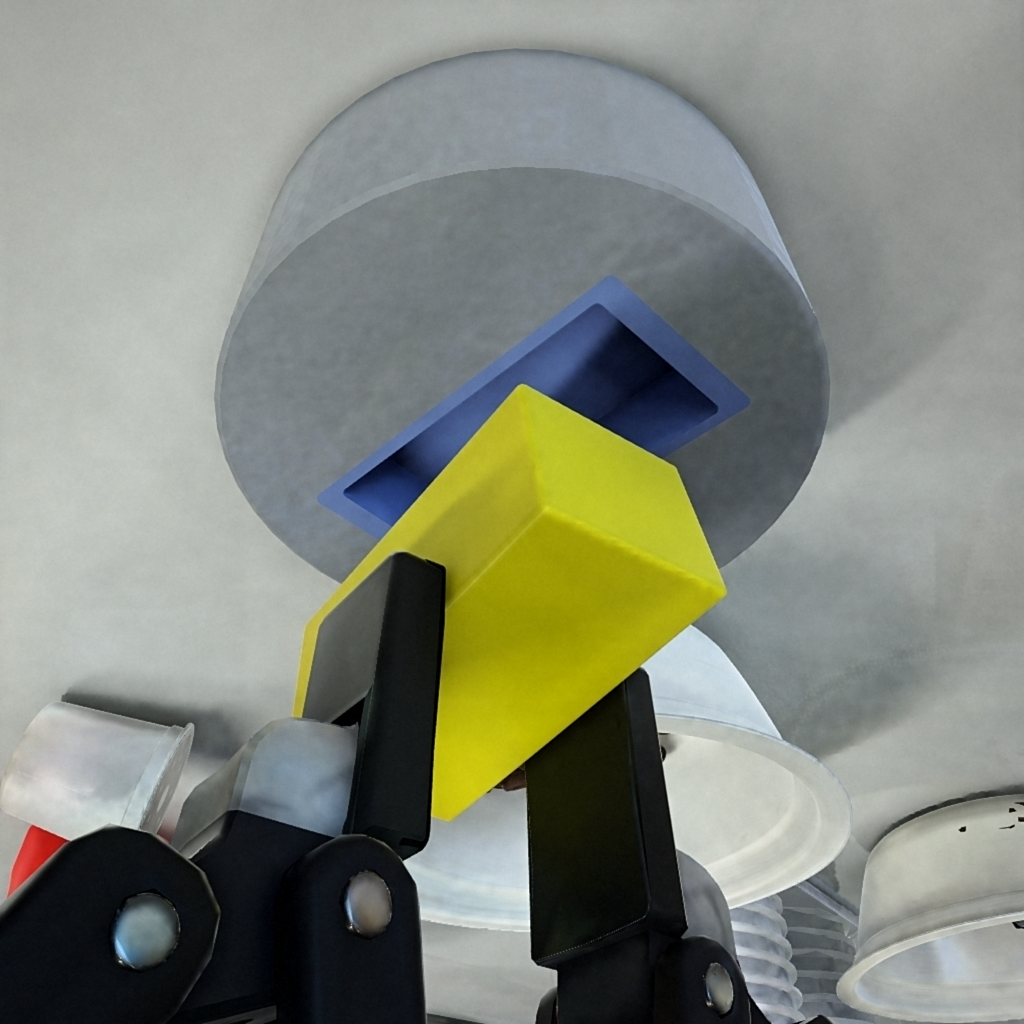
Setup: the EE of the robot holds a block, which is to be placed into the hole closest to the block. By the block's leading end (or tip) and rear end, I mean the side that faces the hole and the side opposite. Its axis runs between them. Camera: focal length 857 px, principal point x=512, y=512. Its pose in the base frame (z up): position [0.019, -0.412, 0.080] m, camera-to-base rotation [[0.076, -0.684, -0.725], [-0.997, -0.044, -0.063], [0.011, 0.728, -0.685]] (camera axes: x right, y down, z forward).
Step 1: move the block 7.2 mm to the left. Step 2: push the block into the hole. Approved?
No. That move goes the wrong way. Swing the block's rear end 4 degrees to the left and 7 degrees away from the viewer, pivoting on its leading end. Turn it 9 degrees clockwise, as seen from its rear end. Shift the block 7.2 mm to the right. Then guide it straight in.
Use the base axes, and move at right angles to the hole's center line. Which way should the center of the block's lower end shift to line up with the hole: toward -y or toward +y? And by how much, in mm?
7.1 mm -y
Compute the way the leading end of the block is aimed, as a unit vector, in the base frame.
[-0.13, 0.07, -0.99]
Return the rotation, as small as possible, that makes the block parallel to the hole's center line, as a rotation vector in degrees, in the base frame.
[-4, -8, 0]
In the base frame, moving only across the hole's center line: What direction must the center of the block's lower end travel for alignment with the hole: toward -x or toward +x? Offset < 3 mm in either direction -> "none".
none
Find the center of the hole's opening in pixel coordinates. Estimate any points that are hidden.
x=522, y=453
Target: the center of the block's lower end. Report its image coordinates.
x=480, y=550
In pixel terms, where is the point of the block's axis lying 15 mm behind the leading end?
x=486, y=618
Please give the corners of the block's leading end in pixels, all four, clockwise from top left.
x=527, y=370, x=676, y=468, x=444, y=685, x=303, y=625
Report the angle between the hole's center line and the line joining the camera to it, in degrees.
43
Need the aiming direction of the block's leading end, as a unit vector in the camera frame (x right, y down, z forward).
[-0.09, -0.63, 0.77]
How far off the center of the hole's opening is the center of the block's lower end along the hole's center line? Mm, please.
22.4 mm
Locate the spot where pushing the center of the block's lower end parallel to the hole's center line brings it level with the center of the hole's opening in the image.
x=482, y=455
